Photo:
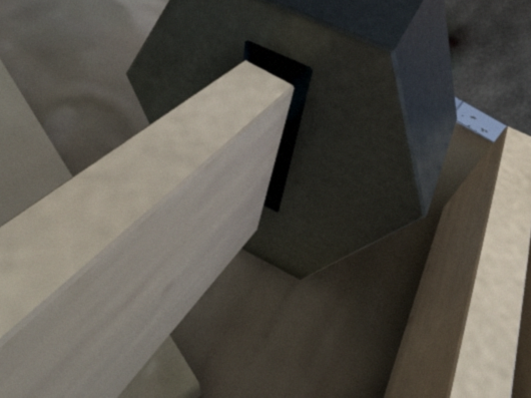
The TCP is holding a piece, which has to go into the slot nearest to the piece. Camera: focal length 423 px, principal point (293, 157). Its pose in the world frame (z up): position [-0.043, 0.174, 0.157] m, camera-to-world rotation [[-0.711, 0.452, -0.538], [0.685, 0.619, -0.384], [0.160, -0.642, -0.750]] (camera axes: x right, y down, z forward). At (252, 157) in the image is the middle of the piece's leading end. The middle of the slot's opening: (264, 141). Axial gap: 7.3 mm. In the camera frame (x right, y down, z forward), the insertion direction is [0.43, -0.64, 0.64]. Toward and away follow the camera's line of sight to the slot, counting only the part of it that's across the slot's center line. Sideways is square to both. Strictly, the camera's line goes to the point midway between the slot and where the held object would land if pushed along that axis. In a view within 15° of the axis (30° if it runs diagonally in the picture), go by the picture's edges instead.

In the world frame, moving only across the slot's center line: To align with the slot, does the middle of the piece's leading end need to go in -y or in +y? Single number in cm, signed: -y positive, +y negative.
0.00
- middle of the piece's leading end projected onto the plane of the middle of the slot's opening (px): (264, 140)
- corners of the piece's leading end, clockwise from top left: (244, 58), (296, 85), (257, 229), (222, 206)
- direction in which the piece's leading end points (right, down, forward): [0.49, -0.54, 0.68]
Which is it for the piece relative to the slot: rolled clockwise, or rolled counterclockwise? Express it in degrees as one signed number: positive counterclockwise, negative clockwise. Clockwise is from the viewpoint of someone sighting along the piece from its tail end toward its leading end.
-1
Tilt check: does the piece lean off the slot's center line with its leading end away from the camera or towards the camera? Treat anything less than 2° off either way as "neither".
away
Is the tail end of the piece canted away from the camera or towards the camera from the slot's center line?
towards
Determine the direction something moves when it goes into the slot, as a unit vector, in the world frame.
[-0.94, -0.35, 0.00]
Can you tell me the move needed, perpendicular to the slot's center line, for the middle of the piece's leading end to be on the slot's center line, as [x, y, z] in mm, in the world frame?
[0.0, 0.0, -0.2]
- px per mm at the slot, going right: 3.5
